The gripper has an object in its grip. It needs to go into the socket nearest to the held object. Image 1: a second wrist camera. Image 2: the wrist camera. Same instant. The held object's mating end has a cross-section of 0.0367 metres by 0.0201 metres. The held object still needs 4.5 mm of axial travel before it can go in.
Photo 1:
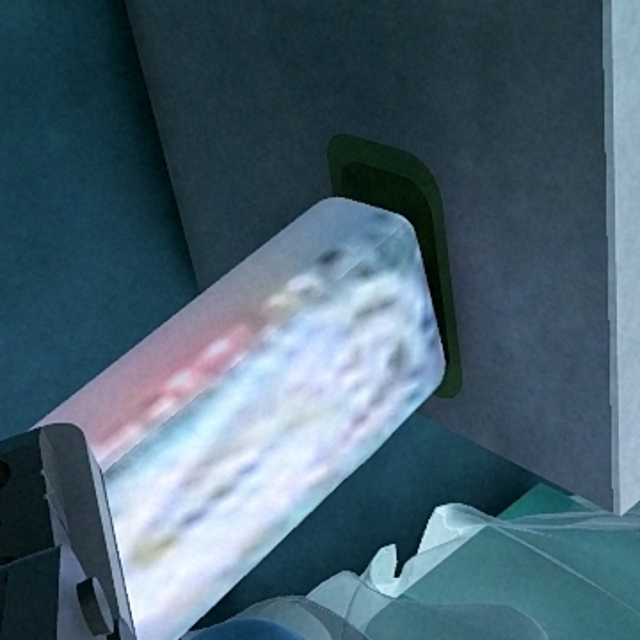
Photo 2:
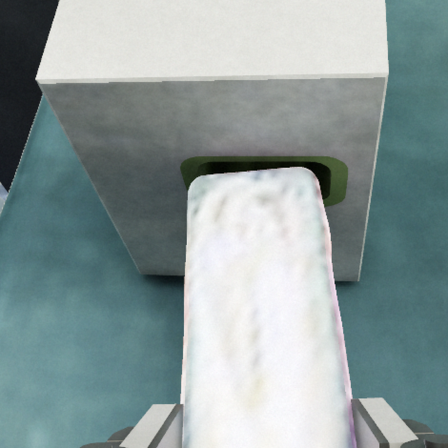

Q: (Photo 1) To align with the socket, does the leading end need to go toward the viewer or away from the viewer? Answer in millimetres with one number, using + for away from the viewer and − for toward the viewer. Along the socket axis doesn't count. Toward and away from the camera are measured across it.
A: 6
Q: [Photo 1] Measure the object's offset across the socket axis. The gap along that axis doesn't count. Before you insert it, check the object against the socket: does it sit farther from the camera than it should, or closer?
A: Closer
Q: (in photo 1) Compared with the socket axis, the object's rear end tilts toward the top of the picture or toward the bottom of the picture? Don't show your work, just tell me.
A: down
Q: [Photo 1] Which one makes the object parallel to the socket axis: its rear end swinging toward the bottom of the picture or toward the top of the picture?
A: up
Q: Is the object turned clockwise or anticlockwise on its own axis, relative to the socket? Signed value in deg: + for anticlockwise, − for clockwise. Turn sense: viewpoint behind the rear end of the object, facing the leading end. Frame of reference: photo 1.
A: -1
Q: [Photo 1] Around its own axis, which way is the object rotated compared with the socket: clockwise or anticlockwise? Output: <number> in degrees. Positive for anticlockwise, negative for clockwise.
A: -1
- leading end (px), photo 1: [398, 282]
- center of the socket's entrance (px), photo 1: [395, 271]
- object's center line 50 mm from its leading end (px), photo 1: [176, 476]
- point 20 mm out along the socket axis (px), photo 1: [306, 327]
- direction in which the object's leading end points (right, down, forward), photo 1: [0.70, -0.61, 0.37]
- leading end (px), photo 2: [254, 185]
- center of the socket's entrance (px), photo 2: [264, 182]
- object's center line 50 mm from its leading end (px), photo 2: [264, 356]
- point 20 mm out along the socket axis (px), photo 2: [259, 244]
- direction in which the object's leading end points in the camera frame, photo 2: [-0.01, -0.82, 0.57]
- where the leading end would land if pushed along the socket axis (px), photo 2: [255, 171]
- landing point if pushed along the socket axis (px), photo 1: [417, 269]
